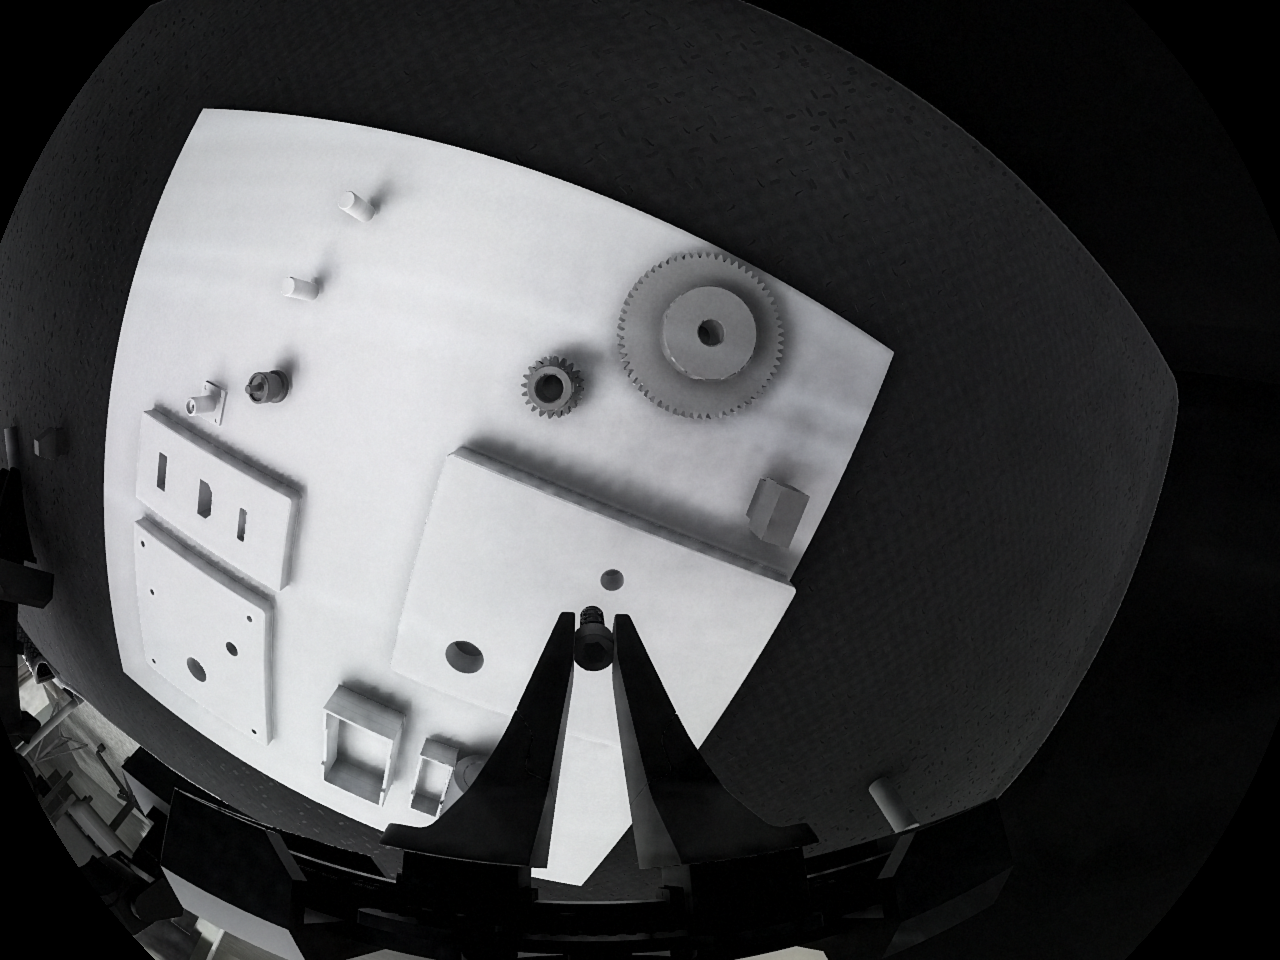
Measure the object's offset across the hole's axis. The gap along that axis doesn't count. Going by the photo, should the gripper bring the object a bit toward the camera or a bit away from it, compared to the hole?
A bit toward the camera, 1.4 mm.
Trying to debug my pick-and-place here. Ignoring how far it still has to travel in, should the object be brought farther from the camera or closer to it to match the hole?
Closer
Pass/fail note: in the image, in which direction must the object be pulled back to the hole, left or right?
Right
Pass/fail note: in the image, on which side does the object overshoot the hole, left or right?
Left
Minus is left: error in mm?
-8.2 mm
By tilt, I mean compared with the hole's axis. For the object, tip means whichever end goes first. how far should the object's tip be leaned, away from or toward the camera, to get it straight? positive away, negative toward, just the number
-7.2°
